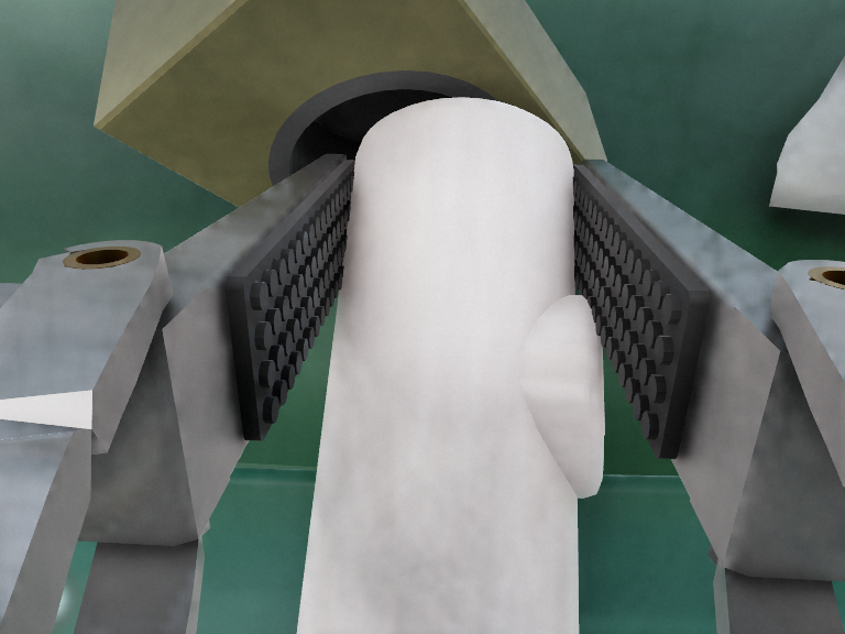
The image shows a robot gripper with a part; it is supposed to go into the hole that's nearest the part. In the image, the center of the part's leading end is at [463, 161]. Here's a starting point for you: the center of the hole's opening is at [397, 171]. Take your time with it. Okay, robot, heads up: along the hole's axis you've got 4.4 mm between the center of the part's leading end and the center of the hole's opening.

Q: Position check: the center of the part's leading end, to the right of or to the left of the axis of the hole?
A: right
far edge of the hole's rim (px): [410, 231]
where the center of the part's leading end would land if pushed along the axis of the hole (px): [460, 145]
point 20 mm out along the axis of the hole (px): [405, 246]
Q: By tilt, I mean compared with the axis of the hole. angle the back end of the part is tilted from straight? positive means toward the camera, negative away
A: -7°
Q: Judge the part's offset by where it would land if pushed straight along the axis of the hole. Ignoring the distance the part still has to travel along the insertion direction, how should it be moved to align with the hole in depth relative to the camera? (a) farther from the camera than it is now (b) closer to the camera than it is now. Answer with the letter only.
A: a
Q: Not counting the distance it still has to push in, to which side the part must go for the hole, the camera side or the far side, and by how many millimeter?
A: To the far side, 5.2 mm.
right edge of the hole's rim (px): [501, 155]
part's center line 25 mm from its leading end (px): [457, 269]
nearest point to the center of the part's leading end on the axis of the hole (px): [398, 187]
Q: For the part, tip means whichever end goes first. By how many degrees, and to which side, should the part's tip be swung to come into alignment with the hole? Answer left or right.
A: 11 degrees, left
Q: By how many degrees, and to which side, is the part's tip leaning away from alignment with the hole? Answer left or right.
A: 11 degrees, right
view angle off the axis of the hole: 50°
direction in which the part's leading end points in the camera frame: [0.07, -0.94, 0.33]
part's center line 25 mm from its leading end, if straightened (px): [481, 260]
